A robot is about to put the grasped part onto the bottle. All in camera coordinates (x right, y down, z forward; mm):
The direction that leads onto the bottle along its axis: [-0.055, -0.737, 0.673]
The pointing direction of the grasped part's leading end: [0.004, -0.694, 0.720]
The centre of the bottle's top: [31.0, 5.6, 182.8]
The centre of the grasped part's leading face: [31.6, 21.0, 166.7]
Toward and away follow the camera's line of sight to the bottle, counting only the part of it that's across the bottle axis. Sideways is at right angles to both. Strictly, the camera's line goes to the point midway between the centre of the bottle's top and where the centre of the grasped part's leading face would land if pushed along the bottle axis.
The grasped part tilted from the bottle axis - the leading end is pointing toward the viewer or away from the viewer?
Away
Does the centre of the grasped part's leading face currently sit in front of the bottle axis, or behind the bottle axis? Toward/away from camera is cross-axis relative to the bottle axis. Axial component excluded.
In front
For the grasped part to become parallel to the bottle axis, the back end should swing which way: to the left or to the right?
Right
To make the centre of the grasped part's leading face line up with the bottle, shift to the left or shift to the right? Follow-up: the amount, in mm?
Right, 0.3 mm
